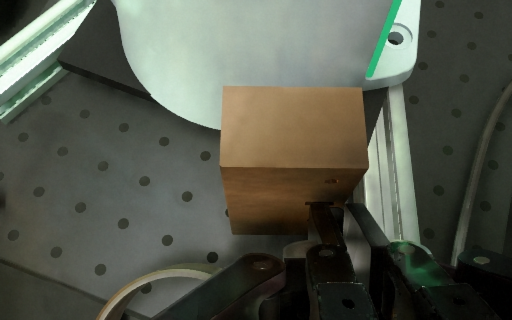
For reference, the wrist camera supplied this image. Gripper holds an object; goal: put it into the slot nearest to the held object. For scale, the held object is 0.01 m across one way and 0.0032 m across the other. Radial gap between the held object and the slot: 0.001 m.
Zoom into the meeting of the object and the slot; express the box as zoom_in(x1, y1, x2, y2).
zoom_in(280, 150, 380, 250)
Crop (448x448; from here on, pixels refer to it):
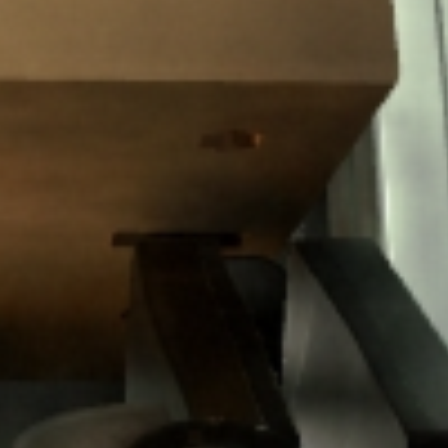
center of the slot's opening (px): [178, 239]
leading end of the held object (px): [238, 258]
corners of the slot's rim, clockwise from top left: [115, 231], [250, 232], [240, 248], [108, 247]
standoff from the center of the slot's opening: 2.0 mm
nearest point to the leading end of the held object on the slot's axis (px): [179, 261]
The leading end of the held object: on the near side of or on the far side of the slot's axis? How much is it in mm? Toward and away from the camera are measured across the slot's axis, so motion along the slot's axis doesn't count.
0.3 mm to the near side
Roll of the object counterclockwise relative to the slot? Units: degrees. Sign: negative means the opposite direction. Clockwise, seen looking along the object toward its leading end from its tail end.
7
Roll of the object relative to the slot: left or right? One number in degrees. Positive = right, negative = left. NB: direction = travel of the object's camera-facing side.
-7
